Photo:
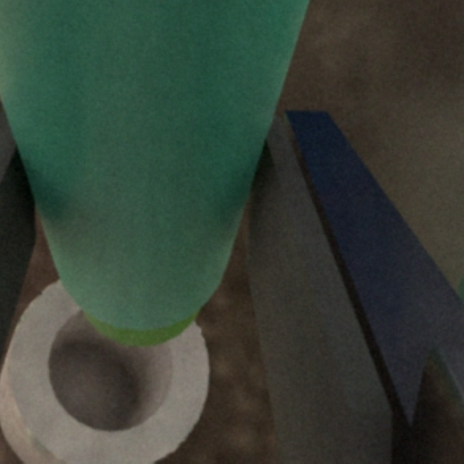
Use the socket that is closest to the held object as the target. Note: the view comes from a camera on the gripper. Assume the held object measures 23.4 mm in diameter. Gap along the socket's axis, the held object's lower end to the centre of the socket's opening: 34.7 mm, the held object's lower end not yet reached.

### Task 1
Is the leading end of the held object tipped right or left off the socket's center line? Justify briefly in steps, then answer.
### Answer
Leading end at (141, 283)
50 mm back along its center line: (140, 134)
If it were straight, that would be at (248, 150)
The difference has a component of 105.3 px left
At about 9.97 px/mm, that's 105.3 / 9.97 = 10.6 mm
Its tail end leans asin(10.6 / 50) = 12° that way, so its leading end points right
=> Right

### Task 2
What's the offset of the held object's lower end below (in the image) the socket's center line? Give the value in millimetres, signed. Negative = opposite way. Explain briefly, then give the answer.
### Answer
Leading end at (141, 283), socket at (111, 365)
Gap along the axis ≈ 34.7 mm
Pushed straight in, it lands at (103, 330)
Its miss has a component of 34.5 px up in the image
Scale that way ≈ 5.23 px/mm
Offset = 34.5 / 5.23 = 6.6 mm
=> -6.6

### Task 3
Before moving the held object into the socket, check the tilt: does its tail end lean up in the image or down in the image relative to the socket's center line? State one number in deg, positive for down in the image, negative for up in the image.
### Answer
-1

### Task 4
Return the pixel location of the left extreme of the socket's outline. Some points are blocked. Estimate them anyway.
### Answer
(48, 362)

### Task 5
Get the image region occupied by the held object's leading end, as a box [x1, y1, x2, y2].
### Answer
[76, 223, 206, 348]

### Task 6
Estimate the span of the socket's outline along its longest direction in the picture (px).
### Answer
129 px

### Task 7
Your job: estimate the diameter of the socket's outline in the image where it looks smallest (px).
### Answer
124 px

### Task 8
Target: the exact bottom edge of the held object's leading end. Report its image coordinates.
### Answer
(141, 348)

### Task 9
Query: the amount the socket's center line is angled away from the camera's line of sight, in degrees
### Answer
14°

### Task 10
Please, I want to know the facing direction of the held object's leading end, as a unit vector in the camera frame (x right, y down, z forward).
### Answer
[0.00, 0.41, 0.91]

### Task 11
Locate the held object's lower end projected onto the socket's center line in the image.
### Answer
(152, 326)

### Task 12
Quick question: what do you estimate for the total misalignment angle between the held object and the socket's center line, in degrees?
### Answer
12°
